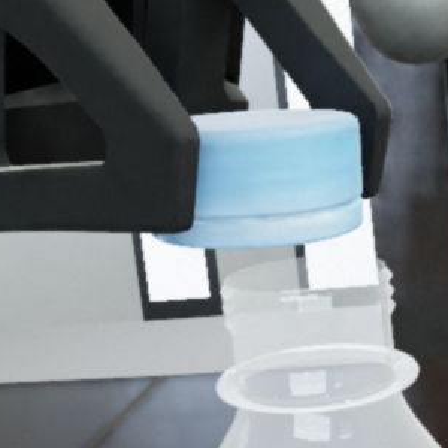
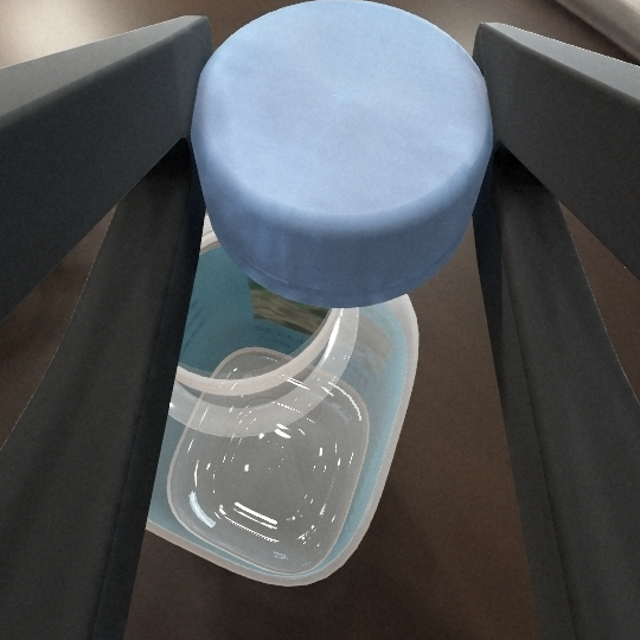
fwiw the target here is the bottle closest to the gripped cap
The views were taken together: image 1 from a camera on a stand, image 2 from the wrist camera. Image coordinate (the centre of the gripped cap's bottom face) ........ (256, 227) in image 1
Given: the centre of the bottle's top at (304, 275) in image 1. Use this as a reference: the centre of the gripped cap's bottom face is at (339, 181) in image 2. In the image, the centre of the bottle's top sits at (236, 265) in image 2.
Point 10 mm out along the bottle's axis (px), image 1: (297, 213)
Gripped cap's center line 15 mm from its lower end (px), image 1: (250, 123)
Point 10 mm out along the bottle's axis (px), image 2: (230, 230)
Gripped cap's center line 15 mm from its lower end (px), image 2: (342, 99)
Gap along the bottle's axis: 10.3 mm
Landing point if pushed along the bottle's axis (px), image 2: (335, 220)
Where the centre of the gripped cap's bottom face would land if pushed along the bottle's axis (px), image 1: (265, 296)

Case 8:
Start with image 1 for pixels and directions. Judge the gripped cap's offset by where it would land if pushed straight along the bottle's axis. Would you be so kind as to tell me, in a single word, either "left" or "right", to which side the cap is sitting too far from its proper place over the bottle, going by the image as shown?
left

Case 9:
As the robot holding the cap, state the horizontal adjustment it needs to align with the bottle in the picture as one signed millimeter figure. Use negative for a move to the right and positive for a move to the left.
-6.3 mm

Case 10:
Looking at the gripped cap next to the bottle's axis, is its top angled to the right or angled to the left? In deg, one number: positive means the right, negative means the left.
4

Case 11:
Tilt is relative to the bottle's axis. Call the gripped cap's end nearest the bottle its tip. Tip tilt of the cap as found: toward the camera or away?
As found, the tip is tilted 3° away from the camera.

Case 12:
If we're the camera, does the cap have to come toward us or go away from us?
away from us

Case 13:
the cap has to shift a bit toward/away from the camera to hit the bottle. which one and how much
away, 12.0 mm
